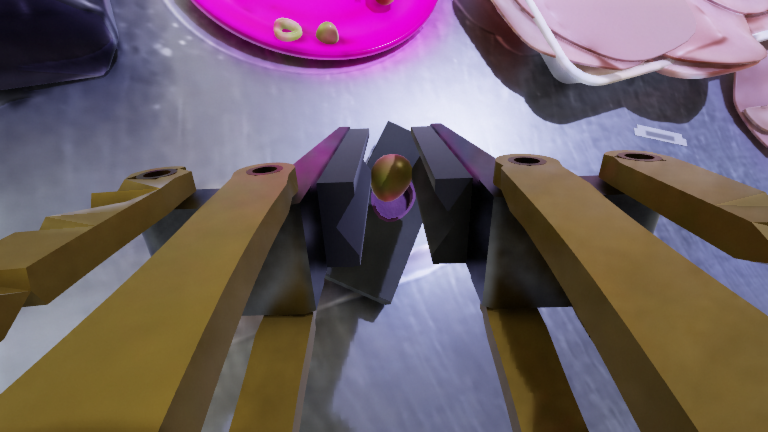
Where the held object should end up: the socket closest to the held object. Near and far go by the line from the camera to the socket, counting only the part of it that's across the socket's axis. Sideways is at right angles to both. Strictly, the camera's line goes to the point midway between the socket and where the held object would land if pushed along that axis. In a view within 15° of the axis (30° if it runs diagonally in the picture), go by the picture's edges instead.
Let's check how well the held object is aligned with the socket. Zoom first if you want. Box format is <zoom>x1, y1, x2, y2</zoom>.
<zoom>320, 130, 420, 230</zoom>
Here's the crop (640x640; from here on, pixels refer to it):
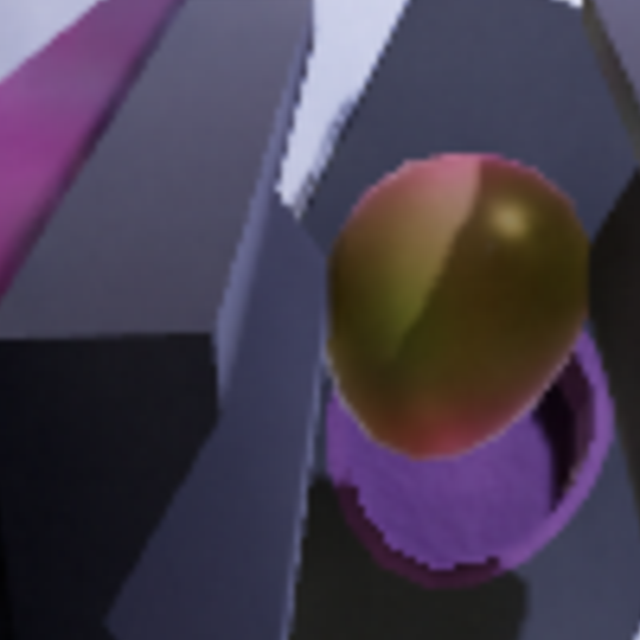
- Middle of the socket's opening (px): [471, 432]
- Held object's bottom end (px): [451, 315]
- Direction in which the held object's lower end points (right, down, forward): [-0.16, 0.13, 0.98]
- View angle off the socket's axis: 23°
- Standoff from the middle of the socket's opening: 22.2 mm
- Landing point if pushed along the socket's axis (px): [397, 430]
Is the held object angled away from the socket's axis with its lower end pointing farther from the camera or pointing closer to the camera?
Farther
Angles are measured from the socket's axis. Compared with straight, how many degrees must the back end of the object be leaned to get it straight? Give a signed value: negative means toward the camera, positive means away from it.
+8°
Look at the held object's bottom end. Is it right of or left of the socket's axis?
Left
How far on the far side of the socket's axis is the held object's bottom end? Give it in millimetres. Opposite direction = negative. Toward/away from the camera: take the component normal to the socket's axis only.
-2.6
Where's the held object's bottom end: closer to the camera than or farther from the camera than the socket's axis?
Closer
